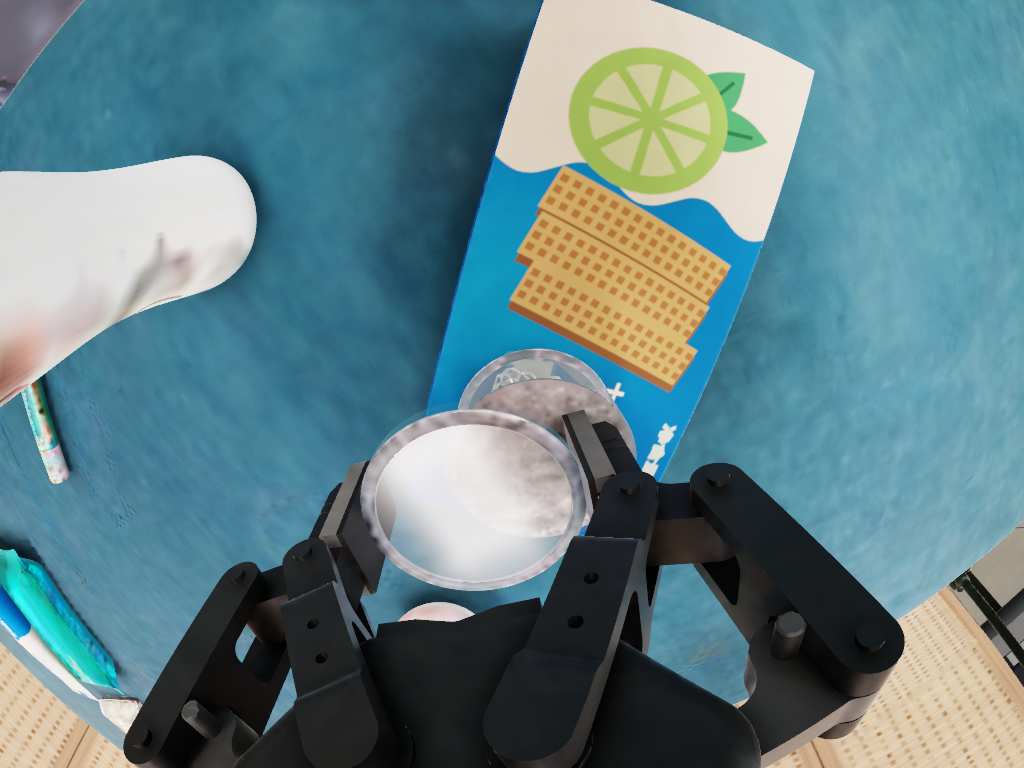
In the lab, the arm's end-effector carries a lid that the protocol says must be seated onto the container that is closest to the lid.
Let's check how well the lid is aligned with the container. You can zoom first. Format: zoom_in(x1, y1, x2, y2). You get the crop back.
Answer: zoom_in(360, 240, 860, 740)
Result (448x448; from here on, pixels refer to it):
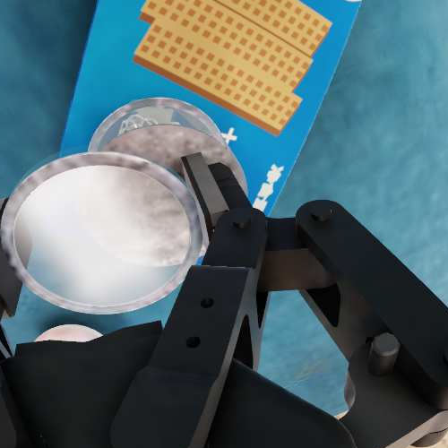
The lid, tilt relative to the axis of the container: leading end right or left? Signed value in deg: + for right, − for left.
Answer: -3
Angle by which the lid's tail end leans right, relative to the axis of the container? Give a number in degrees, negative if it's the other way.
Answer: 3
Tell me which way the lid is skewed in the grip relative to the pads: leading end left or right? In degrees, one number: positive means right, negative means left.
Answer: -1
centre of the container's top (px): (162, 203)
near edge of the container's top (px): (163, 122)
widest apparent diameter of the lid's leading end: 194 px
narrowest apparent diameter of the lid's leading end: 157 px
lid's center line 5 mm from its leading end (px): (101, 242)
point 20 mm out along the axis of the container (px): (167, 239)
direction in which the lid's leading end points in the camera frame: [-0.07, -0.38, 0.92]
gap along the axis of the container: 15 mm
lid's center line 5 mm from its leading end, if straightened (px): (101, 242)
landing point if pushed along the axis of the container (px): (104, 205)
